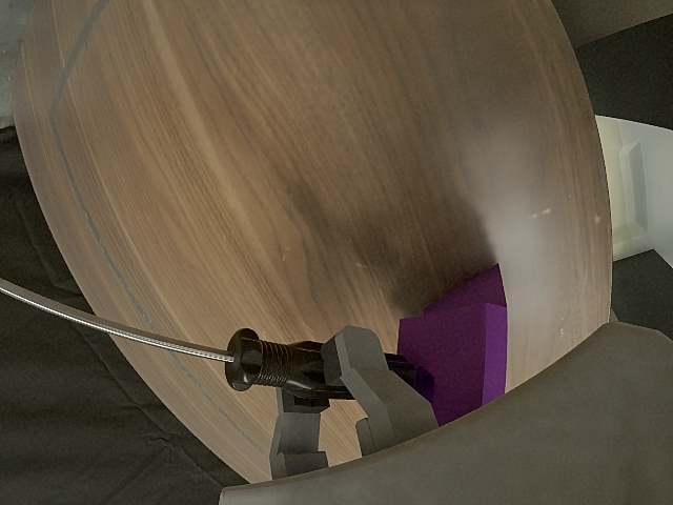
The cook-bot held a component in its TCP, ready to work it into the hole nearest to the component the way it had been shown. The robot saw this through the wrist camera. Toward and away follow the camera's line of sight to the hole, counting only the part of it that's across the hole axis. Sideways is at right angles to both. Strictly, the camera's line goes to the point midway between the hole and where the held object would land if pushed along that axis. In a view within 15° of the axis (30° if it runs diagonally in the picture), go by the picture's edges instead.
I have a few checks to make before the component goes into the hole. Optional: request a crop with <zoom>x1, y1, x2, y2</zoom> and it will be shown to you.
<zoom>200, 265, 440, 505</zoom>
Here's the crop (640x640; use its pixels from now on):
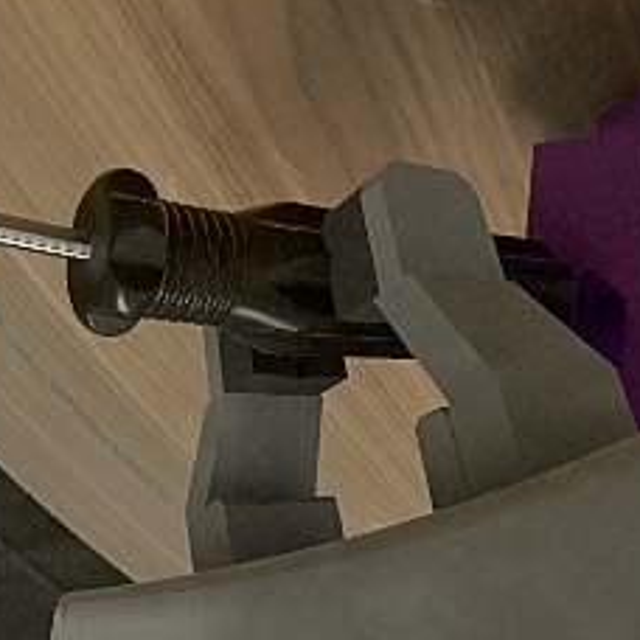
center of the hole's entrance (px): [584, 332]
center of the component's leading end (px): [541, 299]
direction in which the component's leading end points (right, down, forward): [0.79, 0.31, 0.53]
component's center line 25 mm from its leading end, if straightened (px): [427, 291]
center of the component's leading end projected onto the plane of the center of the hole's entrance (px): [553, 299]
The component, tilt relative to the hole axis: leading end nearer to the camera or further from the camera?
further
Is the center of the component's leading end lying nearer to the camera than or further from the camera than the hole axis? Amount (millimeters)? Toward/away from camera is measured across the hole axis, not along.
10 mm further
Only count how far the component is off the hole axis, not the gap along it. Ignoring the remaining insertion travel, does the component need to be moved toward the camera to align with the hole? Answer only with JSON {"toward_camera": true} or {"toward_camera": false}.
{"toward_camera": true}
